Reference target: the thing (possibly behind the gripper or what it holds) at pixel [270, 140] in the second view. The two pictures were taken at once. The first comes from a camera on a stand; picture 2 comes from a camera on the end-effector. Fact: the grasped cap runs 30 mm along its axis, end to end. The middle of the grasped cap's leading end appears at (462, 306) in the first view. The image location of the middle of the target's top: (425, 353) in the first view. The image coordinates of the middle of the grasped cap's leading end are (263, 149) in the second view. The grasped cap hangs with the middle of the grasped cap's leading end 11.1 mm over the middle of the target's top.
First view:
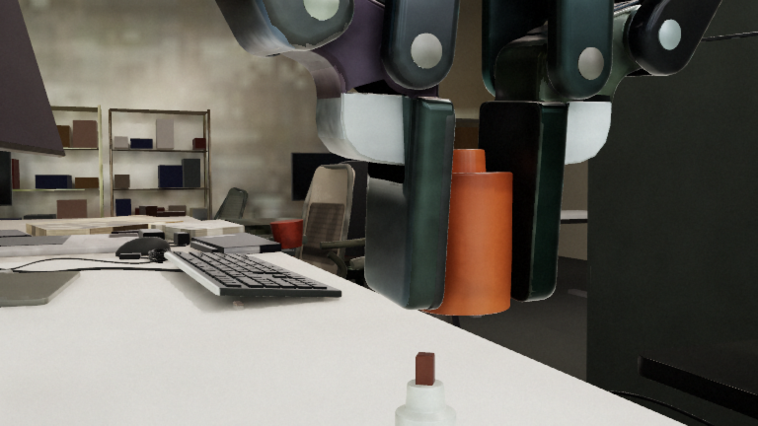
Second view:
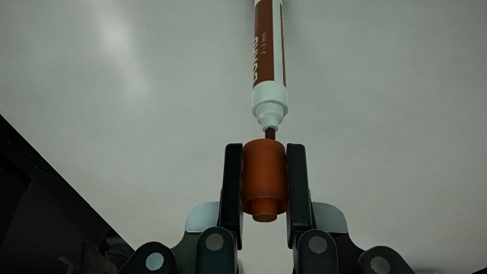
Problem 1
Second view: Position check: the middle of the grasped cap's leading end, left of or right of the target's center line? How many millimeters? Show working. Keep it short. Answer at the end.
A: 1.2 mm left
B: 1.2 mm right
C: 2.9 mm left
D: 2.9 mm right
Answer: Leading end at (263, 149), target at (270, 140)
Gap along the axis ≈ 11.1 mm
Pushed straight on, it lands at (263, 128)
Its miss has a component of 6.5 px left
Scale that way ≈ 2.21 px/mm
Offset = 6.5 / 2.21 = 2.9 mm
Final answer: C

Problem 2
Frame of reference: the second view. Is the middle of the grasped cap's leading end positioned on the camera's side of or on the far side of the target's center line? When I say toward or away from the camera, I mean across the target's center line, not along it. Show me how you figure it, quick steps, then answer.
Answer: The second view: leading end at (263, 149), target at (270, 140)
The first view: leading end at (462, 306), target at (425, 353)
Let g be the gap along the axis, d the offset away from the second view's camera, and s the offset to the right in the second view
s ≈ -3.0 mm
In the second view it looks 4.0 mm out along the axis: 0.84 g + 0.54 d + 0.01 s = 4.0
In the first view it looks 7.2 mm across the axis (right is positive): -0.46 d - 0.89 s = 7.2
Solving: g = 11.1 mm, d = -9.8 mm
Final answer: camera's side

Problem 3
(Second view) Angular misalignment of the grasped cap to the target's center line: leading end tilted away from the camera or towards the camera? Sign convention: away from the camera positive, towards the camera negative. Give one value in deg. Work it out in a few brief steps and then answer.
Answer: Leading end at (263, 149)
30 mm back along its center line: (264, 218)
If it were straight, that would be at (263, 218)
The difference has a component of 0.0 px away from the camera
At about 0.94 px/mm, that's 0.0 / 0.94 = 0.0 mm
Its back end leans asin(0.0 / 30) = 0° that way
Final answer: 0

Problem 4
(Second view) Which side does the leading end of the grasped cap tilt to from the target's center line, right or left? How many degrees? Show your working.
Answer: Leading end at (263, 149)
30 mm back along its center line: (264, 218)
If it were straight, that would be at (263, 218)
The difference has a component of 1.0 px right
At about 2.66 px/mm, that's 1.0 / 2.66 = 0.4 mm
Its back end leans asin(0.4 / 30) = 1° that way, so its leading end points left
Final answer: left, 1 degree
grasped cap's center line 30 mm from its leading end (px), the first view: (460, 151)
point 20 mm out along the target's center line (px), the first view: (424, 256)
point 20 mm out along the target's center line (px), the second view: (270, 179)
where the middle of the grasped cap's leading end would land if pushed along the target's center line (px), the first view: (462, 363)

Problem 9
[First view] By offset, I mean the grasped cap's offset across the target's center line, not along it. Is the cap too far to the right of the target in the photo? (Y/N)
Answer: Y

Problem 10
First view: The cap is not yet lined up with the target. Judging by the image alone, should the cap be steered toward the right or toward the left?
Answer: Toward the left

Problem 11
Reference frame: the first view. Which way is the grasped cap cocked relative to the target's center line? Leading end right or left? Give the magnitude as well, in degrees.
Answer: right, 1 degree

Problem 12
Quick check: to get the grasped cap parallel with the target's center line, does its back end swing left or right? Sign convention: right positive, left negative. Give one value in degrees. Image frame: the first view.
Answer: 1
